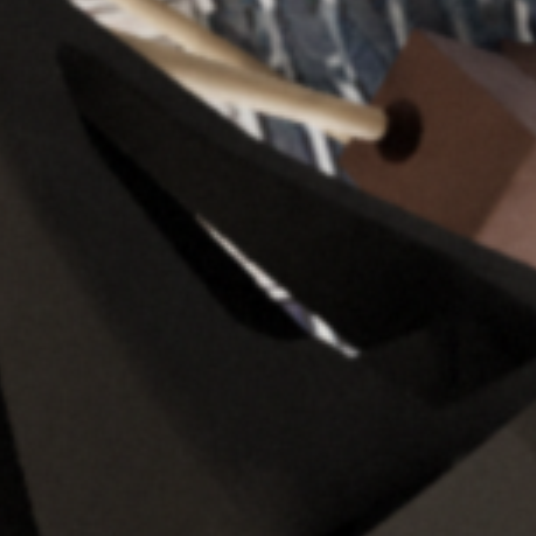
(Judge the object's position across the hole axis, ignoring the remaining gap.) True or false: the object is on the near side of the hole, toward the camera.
False

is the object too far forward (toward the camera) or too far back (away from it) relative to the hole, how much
too far back, 3 mm

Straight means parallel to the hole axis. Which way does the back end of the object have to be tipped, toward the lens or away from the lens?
Away from the lens

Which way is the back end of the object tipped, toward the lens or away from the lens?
Toward the lens

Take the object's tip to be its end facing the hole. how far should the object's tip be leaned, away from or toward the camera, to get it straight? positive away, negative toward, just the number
-7°
